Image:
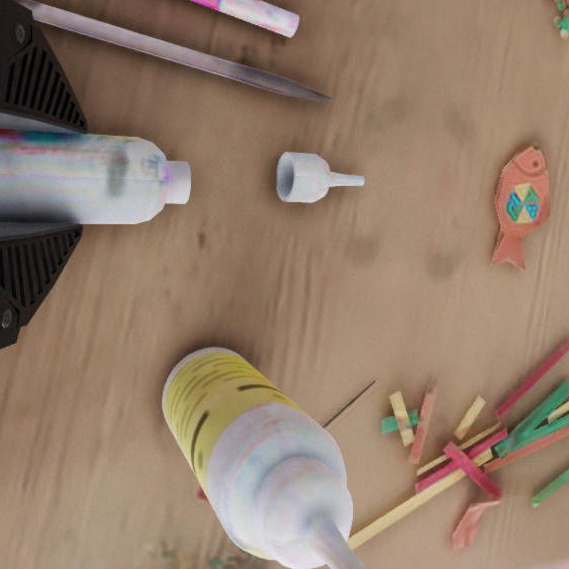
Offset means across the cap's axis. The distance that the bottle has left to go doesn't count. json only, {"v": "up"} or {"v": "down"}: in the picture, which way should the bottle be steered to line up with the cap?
{"v": "up"}

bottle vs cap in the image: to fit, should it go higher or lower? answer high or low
high

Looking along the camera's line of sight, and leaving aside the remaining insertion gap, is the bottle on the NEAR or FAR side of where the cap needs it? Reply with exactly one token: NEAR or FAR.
NEAR

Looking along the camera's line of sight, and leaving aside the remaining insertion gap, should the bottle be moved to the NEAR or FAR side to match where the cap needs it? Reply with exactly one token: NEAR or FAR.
FAR

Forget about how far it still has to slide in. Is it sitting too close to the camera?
Yes
